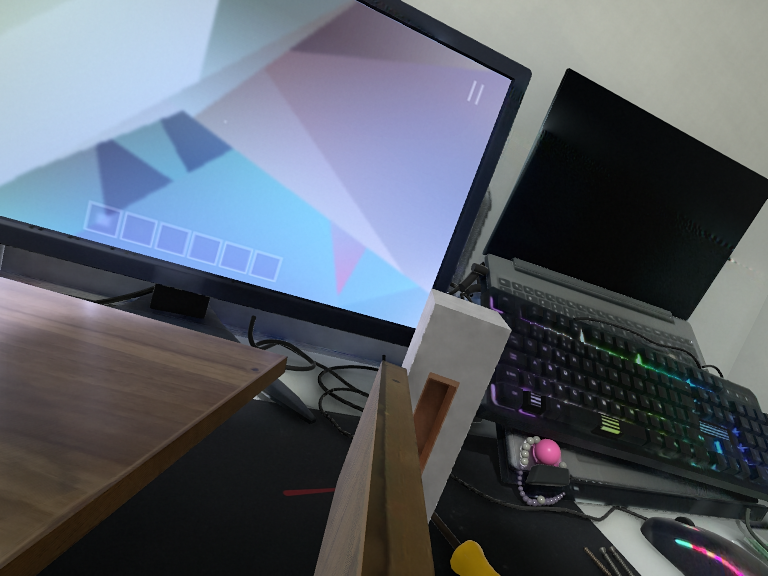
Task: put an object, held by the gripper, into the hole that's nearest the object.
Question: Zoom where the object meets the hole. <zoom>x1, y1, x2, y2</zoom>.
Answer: <zoom>210, 106, 680, 576</zoom>
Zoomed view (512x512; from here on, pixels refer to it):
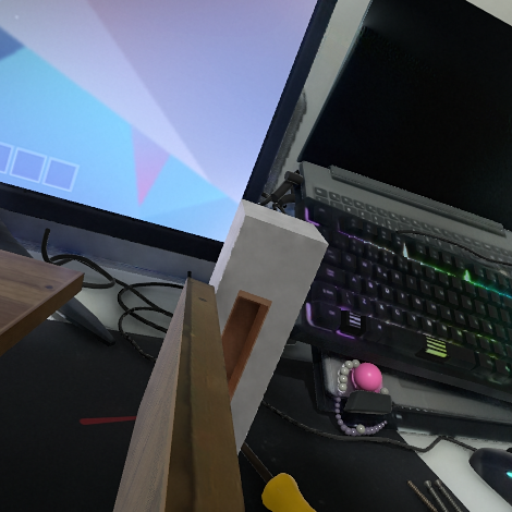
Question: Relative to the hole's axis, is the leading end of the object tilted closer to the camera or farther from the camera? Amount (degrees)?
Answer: 8° farther
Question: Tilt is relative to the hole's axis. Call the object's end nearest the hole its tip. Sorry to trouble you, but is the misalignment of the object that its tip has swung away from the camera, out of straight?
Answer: Yes
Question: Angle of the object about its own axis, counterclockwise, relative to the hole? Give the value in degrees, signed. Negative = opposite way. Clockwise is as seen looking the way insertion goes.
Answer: 0
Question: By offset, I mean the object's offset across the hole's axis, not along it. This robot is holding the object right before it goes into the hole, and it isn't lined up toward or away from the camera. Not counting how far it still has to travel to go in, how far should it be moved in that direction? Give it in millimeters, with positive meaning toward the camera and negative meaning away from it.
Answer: -13.0 mm
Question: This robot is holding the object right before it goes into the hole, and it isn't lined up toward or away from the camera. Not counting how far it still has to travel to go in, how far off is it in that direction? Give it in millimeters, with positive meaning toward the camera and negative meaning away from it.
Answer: +13.0 mm
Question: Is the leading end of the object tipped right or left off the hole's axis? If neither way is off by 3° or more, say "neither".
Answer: neither
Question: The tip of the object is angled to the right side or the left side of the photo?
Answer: It is angled to the left side.
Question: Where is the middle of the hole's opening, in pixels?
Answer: [228, 362]
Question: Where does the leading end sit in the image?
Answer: [176, 348]
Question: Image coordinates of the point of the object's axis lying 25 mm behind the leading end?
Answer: [173, 369]
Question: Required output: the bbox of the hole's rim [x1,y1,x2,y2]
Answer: [190, 295, 268, 425]
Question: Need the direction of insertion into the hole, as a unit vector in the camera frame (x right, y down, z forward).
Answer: [0.05, -0.20, 0.98]
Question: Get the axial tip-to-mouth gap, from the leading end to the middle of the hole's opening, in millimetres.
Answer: 13.0
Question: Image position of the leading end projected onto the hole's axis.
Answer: [229, 377]
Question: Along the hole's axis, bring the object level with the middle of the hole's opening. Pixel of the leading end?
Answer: [178, 334]
